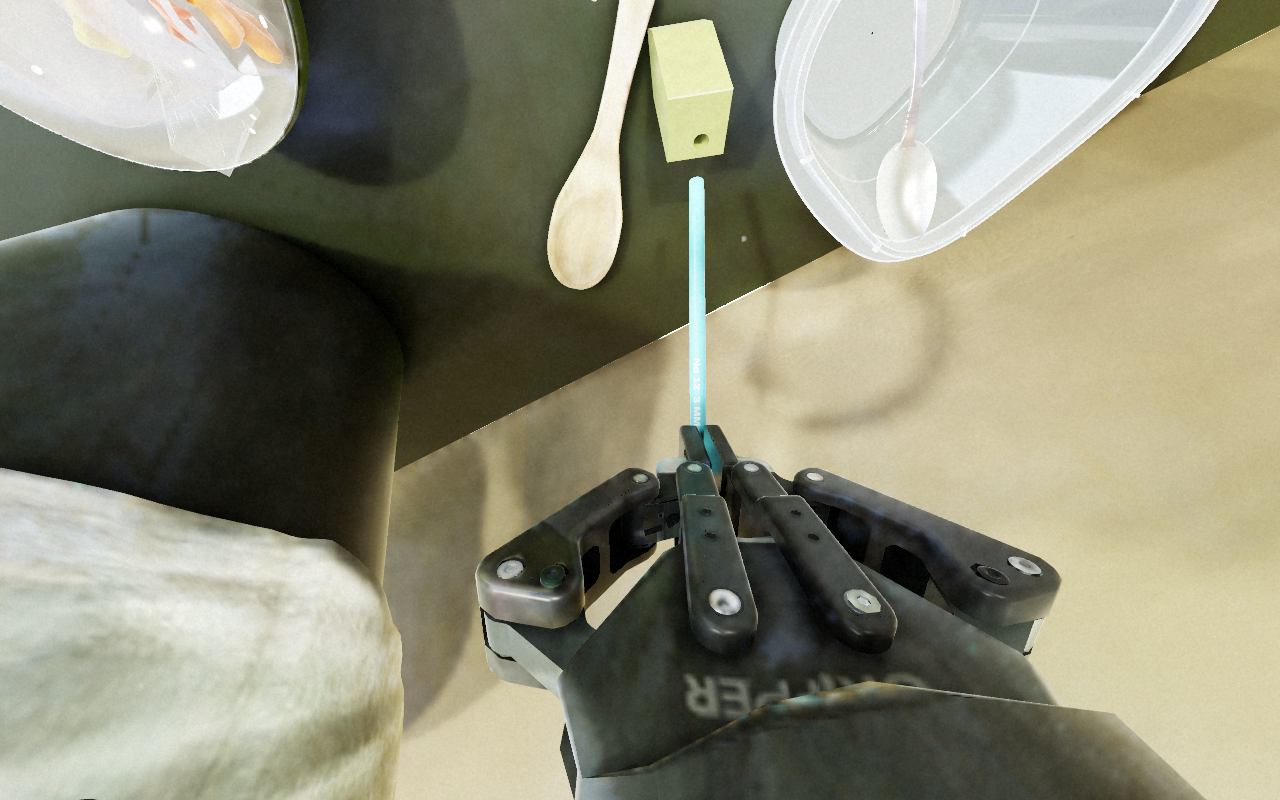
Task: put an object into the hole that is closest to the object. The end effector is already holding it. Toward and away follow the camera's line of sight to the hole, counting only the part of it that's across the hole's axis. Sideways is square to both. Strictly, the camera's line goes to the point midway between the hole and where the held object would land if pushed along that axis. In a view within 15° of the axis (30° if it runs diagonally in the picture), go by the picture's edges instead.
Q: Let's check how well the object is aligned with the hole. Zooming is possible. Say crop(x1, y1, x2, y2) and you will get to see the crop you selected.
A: crop(640, 120, 760, 240)
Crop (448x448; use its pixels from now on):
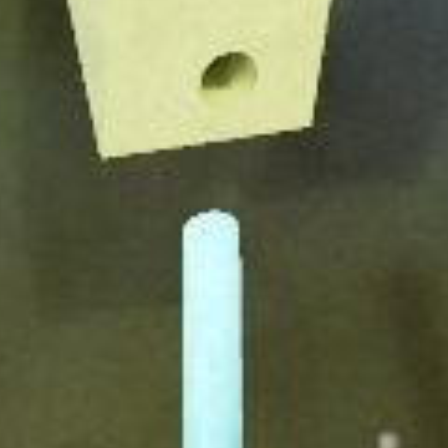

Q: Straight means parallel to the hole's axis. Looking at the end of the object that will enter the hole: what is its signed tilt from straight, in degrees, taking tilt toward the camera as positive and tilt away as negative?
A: 10°

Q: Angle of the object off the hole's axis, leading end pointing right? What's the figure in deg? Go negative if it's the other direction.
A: 12

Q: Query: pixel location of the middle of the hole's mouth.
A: (228, 80)

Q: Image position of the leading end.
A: (210, 226)

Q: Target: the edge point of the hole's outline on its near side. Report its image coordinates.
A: (222, 54)

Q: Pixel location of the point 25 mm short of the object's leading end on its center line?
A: (212, 409)

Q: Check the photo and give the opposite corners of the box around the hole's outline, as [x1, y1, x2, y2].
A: [199, 51, 257, 108]

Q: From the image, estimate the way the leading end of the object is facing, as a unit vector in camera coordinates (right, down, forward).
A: [0.01, -0.99, 0.11]

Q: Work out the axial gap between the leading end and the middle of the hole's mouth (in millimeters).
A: 24.2 mm

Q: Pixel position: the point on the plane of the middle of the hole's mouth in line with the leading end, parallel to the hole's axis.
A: (178, 92)

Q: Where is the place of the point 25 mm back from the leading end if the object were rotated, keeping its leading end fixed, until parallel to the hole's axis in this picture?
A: (246, 377)

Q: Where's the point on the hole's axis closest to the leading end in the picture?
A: (262, 214)
